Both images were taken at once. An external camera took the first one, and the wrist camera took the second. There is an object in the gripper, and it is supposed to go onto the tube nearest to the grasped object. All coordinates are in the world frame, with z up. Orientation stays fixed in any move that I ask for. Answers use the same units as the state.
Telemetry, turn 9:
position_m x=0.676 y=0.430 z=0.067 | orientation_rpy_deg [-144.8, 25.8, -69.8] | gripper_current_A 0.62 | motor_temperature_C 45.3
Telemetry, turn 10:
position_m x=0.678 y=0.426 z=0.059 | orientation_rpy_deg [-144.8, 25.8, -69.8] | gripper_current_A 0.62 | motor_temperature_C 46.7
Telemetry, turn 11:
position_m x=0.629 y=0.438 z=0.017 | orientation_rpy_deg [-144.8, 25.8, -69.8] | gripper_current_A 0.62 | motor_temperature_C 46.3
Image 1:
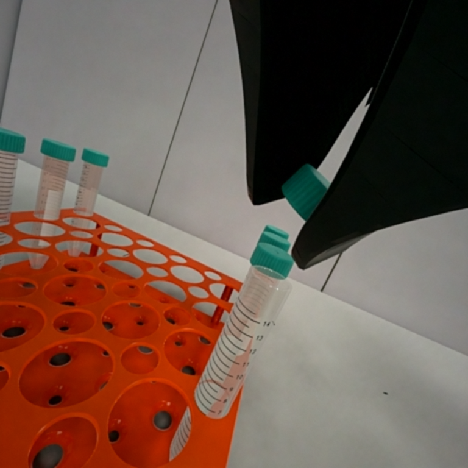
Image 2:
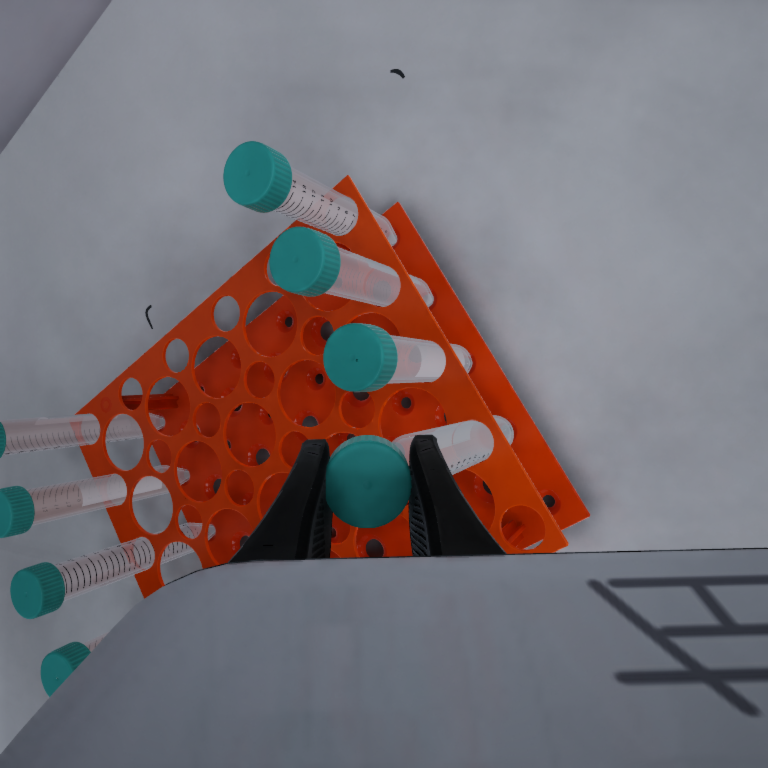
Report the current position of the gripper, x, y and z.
x=0.629 y=0.438 z=0.017
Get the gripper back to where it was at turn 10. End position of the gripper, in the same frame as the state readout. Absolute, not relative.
x=0.678 y=0.426 z=0.059
